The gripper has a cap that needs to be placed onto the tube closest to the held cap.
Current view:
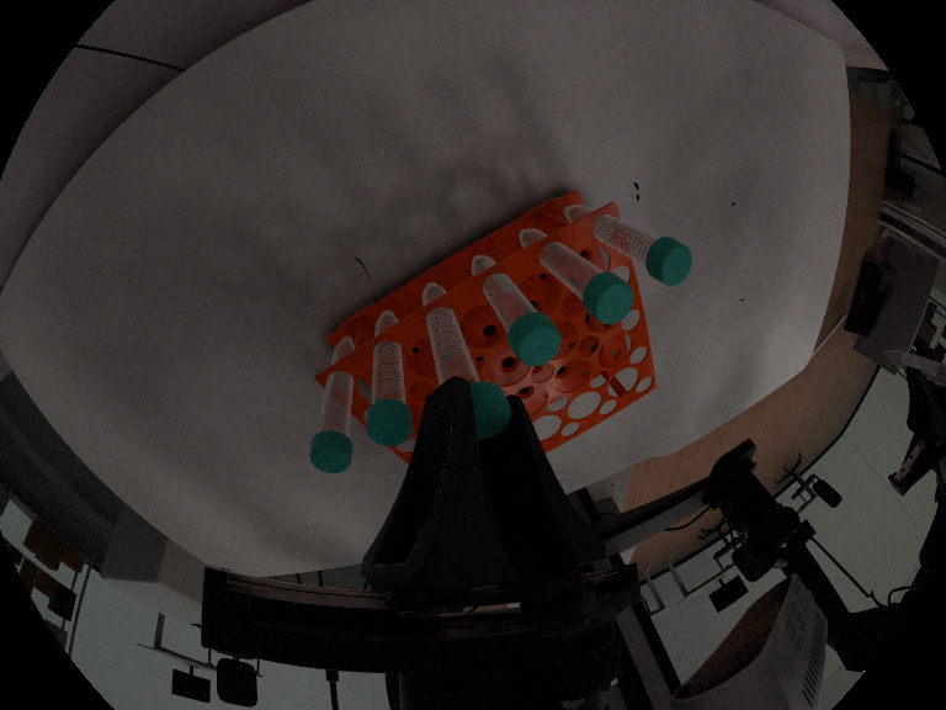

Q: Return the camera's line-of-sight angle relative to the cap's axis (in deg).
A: 43.9

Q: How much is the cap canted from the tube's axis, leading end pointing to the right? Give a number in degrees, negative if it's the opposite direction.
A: -5.3

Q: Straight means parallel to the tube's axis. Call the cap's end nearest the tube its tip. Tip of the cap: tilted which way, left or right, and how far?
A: 5.3° to the left

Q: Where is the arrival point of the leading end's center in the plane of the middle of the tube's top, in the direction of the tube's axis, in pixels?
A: x=471, y=384

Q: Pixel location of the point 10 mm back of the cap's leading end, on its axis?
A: x=486, y=420

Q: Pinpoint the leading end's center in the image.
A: x=477, y=403

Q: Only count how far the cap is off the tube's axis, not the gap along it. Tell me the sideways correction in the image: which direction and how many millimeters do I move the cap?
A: Left, 4.7 mm

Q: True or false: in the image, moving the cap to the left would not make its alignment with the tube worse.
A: True

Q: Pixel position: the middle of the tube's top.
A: x=461, y=388

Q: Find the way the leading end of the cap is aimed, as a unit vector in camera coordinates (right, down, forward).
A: [-0.30, -0.52, 0.80]

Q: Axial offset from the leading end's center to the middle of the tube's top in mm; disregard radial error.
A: 11.6 mm
